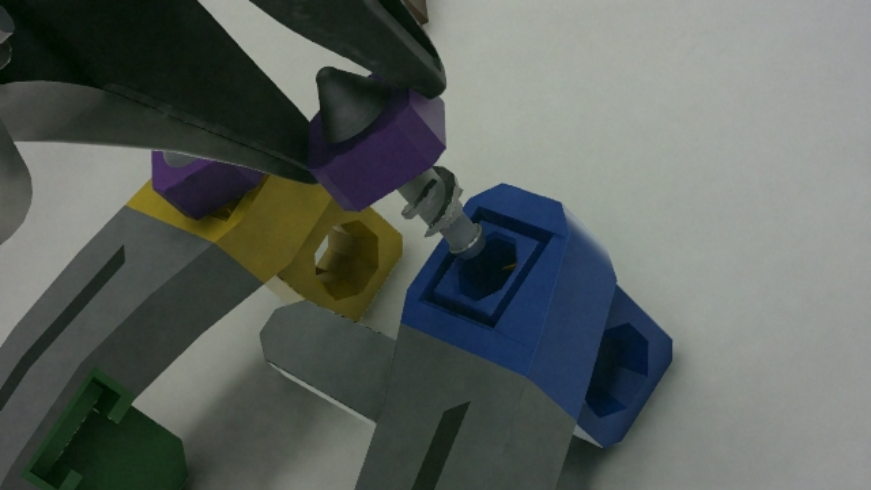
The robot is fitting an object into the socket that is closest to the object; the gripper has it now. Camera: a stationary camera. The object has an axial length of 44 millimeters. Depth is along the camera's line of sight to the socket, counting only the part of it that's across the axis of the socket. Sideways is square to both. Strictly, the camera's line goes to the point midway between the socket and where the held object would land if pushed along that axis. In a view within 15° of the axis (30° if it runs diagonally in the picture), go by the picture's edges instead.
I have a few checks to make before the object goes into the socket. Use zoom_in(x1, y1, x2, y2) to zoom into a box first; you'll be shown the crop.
zoom_in(350, 120, 590, 360)
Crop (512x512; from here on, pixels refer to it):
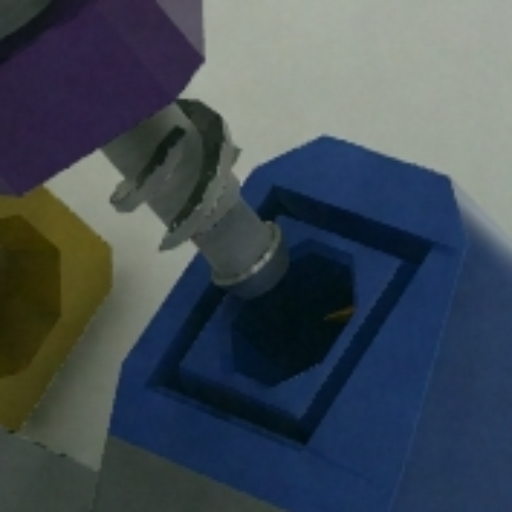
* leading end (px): [265, 276]
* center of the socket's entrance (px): [286, 314]
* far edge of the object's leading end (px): [251, 265]
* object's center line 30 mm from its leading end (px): [47, 21]
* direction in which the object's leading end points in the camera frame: [0.58, 0.67, 0.46]
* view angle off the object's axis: 62.0°
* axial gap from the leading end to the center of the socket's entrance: 1.5 mm
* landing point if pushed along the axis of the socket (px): [275, 286]
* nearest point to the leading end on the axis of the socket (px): [276, 305]
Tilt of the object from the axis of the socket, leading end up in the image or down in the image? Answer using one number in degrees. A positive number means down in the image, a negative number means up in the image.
+5.6
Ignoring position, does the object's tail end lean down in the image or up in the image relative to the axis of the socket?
up
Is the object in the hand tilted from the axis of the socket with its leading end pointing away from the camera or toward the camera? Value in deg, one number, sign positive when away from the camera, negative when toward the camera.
-12.6
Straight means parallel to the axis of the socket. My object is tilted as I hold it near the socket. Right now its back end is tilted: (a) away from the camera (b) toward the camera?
a
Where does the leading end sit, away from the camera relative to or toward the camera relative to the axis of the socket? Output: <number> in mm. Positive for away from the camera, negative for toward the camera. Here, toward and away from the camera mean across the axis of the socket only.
+3.4
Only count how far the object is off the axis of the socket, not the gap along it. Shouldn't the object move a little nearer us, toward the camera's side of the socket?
Yes
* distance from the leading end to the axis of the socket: 3.6 mm
